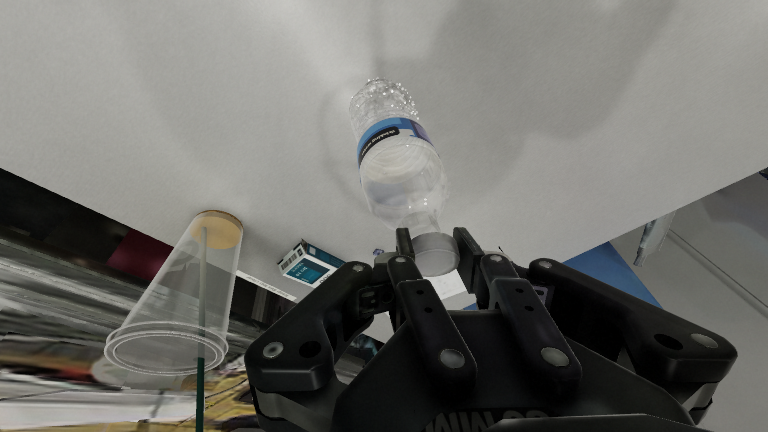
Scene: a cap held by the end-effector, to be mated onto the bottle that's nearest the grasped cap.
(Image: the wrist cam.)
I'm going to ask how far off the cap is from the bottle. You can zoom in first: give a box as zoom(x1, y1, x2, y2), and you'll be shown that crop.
zoom(370, 190, 470, 290)
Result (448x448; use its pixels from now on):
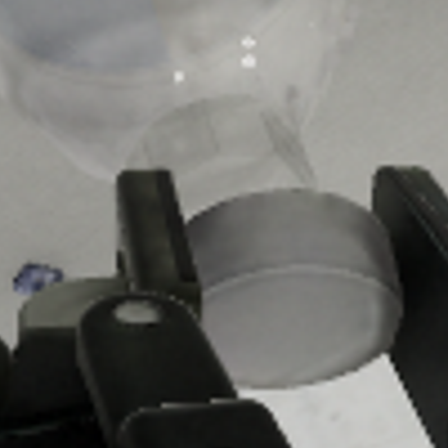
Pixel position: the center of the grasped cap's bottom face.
(273, 254)
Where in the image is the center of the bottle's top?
(229, 209)
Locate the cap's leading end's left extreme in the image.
(162, 275)
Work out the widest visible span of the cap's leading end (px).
231 px
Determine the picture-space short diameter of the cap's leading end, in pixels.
129 px
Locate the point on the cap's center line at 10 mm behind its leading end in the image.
(284, 320)
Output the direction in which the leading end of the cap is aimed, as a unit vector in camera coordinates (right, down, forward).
[-0.02, -0.76, 0.65]
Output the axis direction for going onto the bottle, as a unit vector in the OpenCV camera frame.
[-0.14, -0.67, 0.73]
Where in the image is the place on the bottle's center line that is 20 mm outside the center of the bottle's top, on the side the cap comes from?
(267, 328)
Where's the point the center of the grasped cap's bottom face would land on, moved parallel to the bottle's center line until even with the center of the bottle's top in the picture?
(259, 212)
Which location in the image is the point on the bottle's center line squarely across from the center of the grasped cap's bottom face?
(242, 251)
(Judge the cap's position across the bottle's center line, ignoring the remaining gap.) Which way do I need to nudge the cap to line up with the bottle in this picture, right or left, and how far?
Left, 3.6 mm
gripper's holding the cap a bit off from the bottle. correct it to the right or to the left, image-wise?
to the left
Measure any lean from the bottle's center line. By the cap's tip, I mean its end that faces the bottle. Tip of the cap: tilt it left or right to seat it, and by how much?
Left by 8°
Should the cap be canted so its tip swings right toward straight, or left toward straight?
Left
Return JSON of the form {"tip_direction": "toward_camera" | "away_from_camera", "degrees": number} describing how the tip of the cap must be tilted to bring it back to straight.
{"tip_direction": "away_from_camera", "degrees": 4}
